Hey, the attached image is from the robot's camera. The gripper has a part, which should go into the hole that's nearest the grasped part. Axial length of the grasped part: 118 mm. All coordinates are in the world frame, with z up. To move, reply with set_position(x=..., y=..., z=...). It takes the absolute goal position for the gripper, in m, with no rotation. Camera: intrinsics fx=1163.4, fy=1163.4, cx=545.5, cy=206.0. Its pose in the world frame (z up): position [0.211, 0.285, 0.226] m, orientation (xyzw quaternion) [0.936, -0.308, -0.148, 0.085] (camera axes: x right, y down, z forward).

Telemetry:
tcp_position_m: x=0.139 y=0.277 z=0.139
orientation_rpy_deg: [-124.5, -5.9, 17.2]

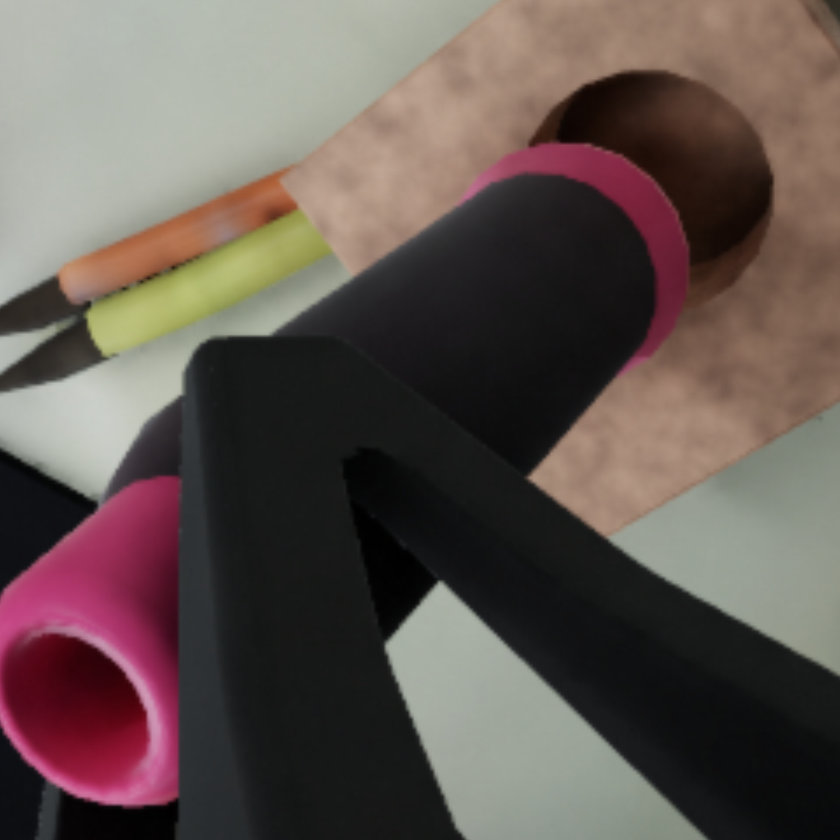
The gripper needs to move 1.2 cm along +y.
set_position(x=0.139, y=0.289, z=0.139)

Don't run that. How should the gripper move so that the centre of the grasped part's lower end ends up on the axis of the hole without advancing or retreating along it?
set_position(x=0.154, y=0.278, z=0.139)
